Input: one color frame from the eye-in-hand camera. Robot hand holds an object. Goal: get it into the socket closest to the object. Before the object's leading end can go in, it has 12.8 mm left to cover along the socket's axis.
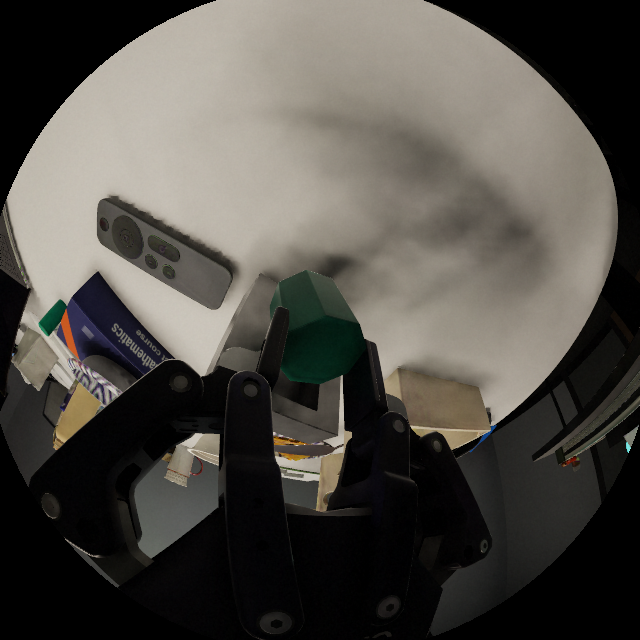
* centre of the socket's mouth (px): [294, 367]
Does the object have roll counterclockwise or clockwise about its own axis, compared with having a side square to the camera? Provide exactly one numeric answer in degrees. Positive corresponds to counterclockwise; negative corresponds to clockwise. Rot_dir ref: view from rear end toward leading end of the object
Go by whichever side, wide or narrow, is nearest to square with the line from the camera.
27
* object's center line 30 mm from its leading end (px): [323, 306]
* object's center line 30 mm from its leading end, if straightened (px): [338, 322]
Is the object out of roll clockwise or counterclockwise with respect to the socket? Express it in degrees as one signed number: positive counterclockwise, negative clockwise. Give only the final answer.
12
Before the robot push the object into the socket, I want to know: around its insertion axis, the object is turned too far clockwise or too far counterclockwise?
Too far counterclockwise
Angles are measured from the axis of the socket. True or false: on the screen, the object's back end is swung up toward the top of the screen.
True
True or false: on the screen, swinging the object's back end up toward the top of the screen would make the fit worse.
True
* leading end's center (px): [298, 352]
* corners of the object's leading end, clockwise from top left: [279, 325], [308, 331], [322, 385], [286, 380]
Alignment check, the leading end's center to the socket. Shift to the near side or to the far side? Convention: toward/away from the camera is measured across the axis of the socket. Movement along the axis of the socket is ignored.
far side
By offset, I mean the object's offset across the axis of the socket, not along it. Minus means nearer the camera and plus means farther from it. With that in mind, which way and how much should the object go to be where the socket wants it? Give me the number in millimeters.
+3.3 mm
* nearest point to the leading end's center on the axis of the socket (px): [308, 357]
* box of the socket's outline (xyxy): [256, 325, 322, 411]
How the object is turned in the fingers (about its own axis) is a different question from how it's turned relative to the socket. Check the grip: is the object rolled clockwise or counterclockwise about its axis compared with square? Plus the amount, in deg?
counterclockwise, 13°
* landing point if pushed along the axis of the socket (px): [285, 362]
